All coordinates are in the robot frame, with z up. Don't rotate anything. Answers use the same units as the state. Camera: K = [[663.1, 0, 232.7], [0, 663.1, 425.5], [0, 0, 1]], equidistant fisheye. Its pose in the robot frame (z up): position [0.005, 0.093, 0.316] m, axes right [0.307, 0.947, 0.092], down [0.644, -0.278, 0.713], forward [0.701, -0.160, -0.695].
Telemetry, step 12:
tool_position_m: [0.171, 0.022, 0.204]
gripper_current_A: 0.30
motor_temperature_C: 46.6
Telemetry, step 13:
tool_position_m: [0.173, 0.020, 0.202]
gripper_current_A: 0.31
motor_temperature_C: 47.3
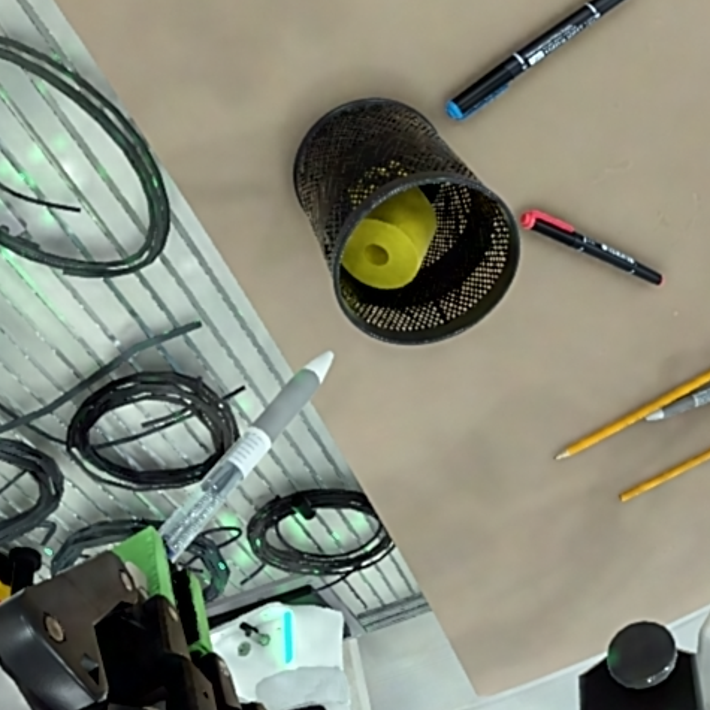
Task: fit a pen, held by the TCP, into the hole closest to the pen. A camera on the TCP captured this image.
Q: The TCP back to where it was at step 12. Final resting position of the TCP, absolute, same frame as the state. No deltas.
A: [0.171, 0.022, 0.204]
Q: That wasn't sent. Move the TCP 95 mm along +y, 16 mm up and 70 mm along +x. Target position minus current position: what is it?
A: [0.070, 0.095, 0.016]
